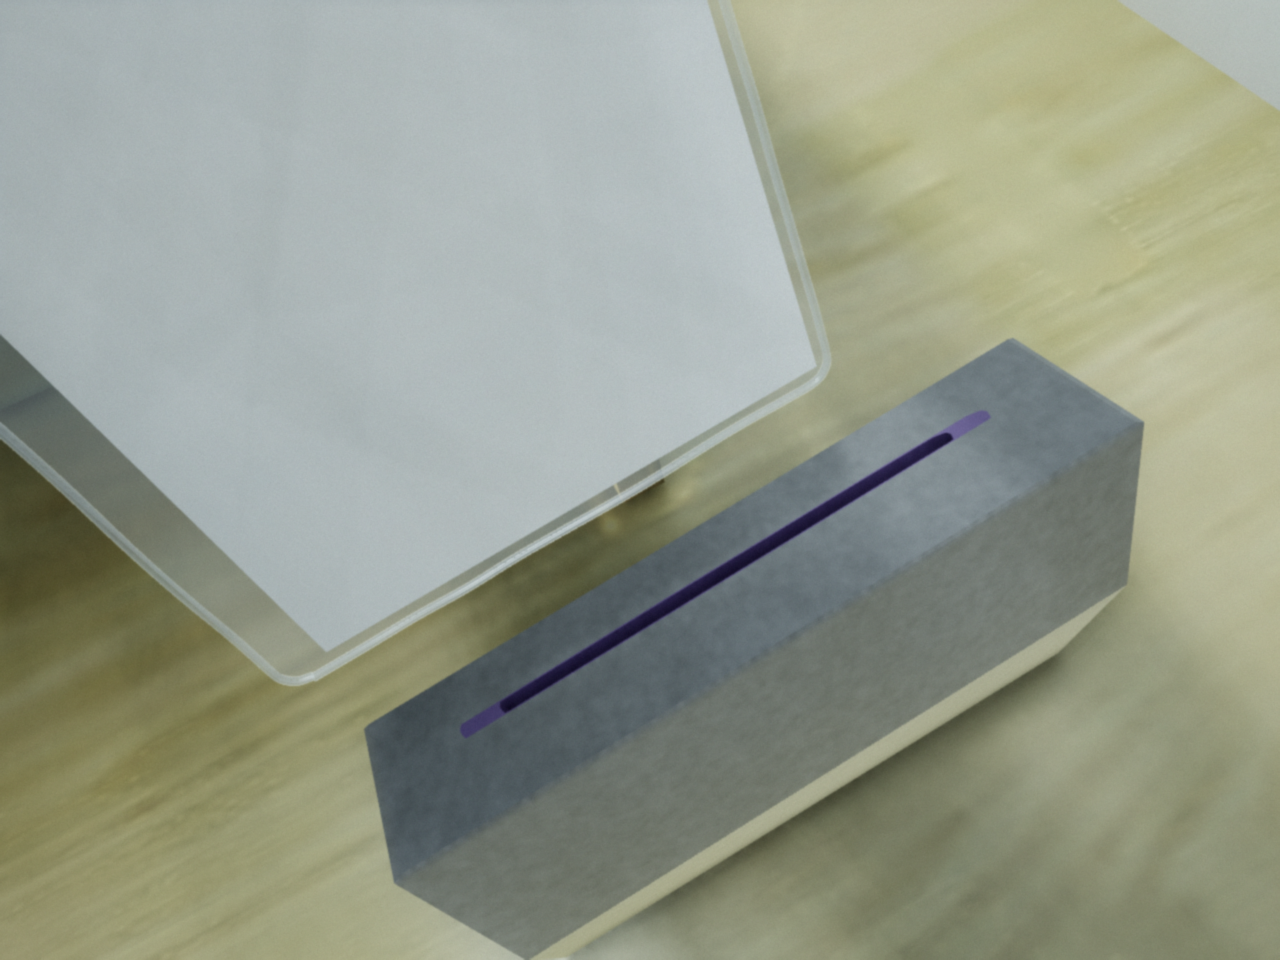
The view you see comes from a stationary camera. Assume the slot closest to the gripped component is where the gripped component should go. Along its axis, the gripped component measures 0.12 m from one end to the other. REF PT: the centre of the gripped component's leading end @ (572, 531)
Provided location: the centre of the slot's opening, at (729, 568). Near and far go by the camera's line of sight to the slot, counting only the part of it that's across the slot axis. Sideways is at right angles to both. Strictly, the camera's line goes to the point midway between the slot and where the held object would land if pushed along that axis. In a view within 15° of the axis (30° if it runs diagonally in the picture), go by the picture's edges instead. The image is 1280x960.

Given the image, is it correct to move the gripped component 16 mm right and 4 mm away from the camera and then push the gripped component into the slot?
No. Tilt the gripped component's rear end 6 degrees towards the camera, pivoting on its leading end. Then make that move, and slide it straight in.

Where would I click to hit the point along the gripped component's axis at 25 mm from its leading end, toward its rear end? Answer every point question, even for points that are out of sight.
(469, 369)

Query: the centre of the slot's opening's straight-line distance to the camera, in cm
12.4 cm

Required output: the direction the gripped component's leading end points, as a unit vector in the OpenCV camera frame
[0.37, 0.70, 0.62]

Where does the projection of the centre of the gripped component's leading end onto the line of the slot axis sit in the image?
(674, 449)

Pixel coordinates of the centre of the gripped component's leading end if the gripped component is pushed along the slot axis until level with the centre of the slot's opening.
(644, 641)
